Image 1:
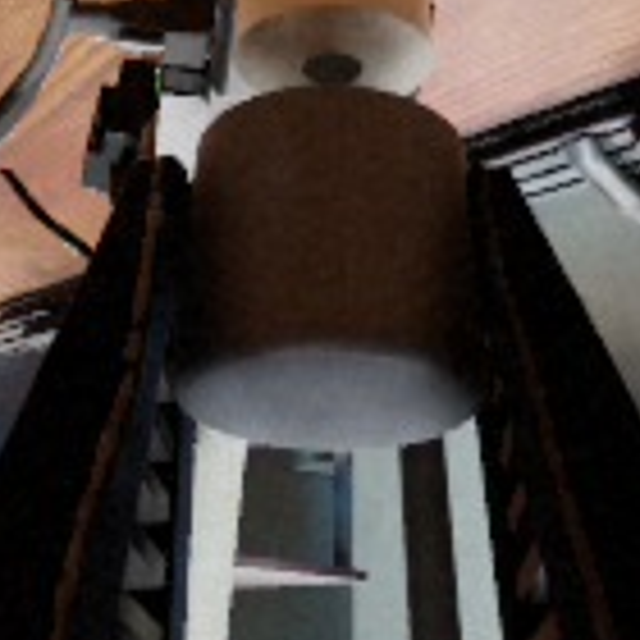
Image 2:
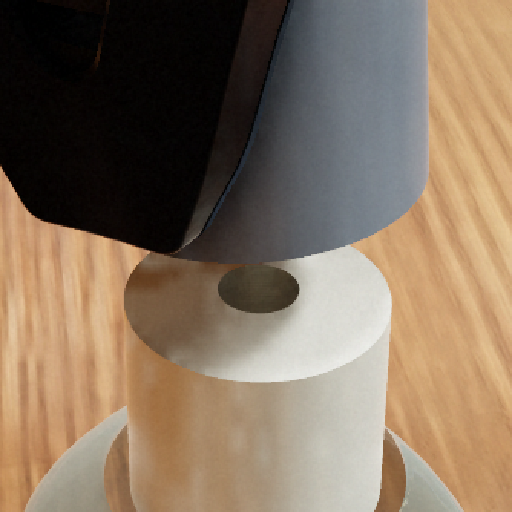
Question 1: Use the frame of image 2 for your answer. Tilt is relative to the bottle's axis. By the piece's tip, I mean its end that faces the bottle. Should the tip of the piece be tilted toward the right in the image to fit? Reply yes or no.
no
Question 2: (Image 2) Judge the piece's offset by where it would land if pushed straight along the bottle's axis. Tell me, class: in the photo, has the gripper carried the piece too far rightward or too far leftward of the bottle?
It has carried it too far leftward.
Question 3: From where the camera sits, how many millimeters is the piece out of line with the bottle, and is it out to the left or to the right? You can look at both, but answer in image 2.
0.6 mm, to the left
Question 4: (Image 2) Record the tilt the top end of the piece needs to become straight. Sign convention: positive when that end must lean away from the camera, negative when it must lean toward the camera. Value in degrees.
-3°
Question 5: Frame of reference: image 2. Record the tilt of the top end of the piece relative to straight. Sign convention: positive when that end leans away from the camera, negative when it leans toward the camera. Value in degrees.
3°
